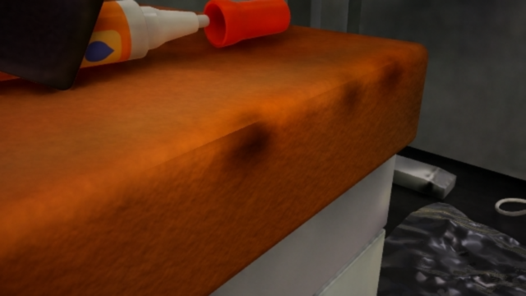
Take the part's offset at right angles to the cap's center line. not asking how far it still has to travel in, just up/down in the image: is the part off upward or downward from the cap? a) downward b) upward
b
